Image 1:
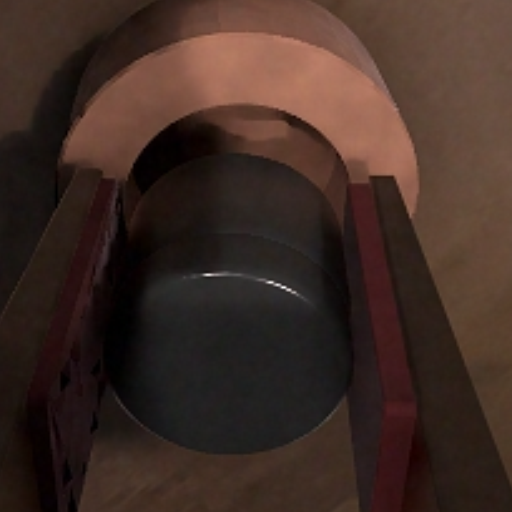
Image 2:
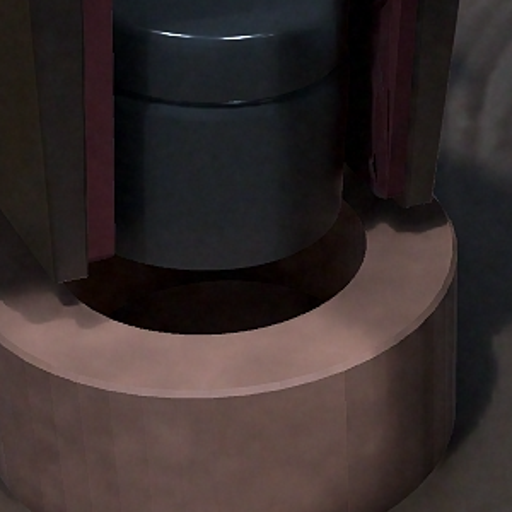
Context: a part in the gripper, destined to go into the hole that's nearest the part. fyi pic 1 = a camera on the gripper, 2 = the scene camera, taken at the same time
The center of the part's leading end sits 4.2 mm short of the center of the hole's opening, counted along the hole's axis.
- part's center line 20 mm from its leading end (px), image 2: (202,28)
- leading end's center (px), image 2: (199,192)
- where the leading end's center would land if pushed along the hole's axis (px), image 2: (201,225)
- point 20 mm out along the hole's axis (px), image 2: (200,84)
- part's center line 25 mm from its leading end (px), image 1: (228,362)
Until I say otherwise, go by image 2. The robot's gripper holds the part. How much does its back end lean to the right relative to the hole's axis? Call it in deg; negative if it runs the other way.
5
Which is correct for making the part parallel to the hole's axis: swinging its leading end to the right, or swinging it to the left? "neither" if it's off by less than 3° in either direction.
right
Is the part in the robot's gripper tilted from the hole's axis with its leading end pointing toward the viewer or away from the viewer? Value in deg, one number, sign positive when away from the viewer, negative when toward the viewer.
-1
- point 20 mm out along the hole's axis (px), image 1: (246,291)
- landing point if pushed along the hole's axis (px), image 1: (233,232)
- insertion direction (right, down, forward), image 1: [-0.05, -0.53, 0.84]
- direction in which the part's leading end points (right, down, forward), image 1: [0.03, -0.52, 0.86]
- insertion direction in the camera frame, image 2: [-0.02, 0.80, 0.60]
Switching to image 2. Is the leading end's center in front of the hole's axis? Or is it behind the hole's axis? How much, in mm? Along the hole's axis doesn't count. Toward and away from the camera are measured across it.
behind, 4.2 mm
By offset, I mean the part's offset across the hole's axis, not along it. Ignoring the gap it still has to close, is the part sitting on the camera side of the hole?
No
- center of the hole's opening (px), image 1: (238,208)
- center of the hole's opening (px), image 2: (212,245)
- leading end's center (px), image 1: (235,248)
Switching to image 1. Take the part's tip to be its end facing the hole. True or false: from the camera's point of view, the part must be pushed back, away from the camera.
False
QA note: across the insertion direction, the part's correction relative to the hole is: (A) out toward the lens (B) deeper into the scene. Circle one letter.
A
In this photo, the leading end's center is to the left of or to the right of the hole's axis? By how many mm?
left, 1.0 mm
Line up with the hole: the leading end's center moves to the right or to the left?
right
